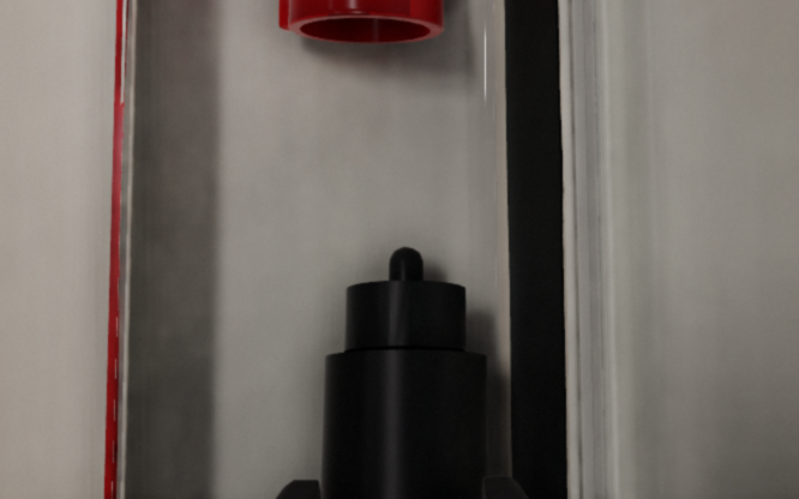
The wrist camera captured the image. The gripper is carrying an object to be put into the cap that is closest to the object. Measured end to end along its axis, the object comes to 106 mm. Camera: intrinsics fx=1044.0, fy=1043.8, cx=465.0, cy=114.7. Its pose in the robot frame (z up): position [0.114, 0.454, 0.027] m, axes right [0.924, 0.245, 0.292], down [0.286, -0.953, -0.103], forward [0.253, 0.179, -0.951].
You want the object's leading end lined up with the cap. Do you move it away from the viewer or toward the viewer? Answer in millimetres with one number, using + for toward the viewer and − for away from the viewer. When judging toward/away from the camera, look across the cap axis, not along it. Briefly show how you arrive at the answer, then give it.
Leading end at [406, 246], cap at [365, 30]
Gap along the axis ≈ 24.9 mm
Pushed straight in, it lands at [407, 34]
Its miss has a component of 3.4 px away from the viewer
Scale that way ≈ 1.59 px/mm
Offset = 3.4 / 1.59 = 2.1 mm
Answer: 2.1

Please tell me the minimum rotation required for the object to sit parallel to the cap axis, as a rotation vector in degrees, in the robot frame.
[11, 3, 3]

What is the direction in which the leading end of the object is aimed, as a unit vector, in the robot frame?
[-0.20, 0.96, -0.20]

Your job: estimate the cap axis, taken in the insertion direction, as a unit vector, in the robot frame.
[-0.26, 0.97, 0.00]

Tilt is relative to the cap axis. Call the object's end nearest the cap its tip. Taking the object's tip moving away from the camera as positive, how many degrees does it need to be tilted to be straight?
-12°

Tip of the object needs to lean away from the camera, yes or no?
No

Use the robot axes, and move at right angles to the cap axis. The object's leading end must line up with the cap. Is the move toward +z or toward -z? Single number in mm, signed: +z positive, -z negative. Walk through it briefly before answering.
Move to the right ≈ -4.9 mm, along [0.94, 0.25, 0.22]
Move away from the viewer ≈ -2.1 mm, along [0.21, 0.06, -0.98]
z: -4.9 × 0.22 + -2.1 × -0.98 = 1.0 mm
Answer: 1.0

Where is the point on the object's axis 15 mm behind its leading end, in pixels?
[405, 380]

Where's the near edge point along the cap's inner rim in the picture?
[364, 17]

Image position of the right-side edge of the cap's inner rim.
[431, 31]

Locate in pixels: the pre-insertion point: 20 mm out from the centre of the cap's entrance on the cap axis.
[363, 203]

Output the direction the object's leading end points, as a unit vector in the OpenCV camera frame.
[-0.01, -0.95, 0.31]

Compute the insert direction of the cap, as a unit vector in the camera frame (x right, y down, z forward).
[0.00, -0.99, 0.11]

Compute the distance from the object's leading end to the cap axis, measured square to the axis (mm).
5.3
